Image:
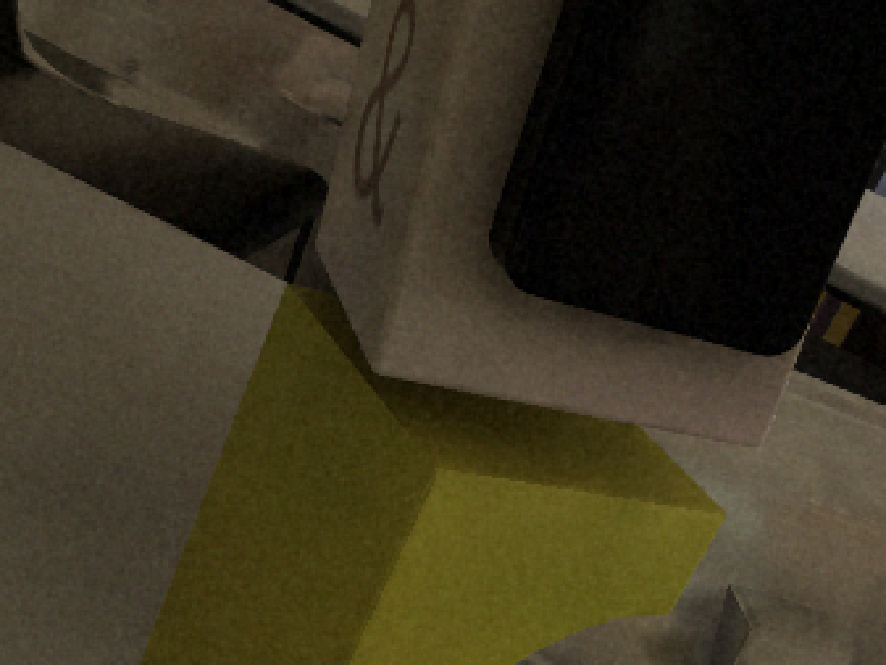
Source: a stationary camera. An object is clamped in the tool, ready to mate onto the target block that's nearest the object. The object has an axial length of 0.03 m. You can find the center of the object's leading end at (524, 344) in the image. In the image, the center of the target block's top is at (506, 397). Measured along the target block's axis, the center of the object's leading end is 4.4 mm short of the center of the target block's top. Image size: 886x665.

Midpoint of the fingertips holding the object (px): (574, 245)
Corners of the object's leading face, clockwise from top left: (312, 249), (635, 322), (764, 453), (369, 376)
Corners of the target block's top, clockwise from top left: (282, 277), (558, 345), (732, 517), (435, 469)
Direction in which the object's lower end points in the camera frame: [-0.28, 0.87, 0.41]
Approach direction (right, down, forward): [-0.42, 0.80, 0.42]
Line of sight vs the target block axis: 72°
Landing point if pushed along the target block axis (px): (500, 393)
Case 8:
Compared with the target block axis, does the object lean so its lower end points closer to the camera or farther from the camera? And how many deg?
Closer, 1°
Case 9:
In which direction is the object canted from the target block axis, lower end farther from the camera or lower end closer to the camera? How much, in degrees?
Closer, 1°
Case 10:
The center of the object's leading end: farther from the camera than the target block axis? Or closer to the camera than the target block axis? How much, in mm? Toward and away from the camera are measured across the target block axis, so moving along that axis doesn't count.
0 mm
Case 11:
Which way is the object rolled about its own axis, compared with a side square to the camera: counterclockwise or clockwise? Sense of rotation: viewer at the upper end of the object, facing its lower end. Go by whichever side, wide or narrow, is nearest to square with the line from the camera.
Counterclockwise
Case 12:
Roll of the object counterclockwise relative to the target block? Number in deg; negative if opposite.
-17
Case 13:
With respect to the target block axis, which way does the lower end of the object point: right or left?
Right
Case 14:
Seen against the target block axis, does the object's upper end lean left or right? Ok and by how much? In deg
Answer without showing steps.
Left, 9°
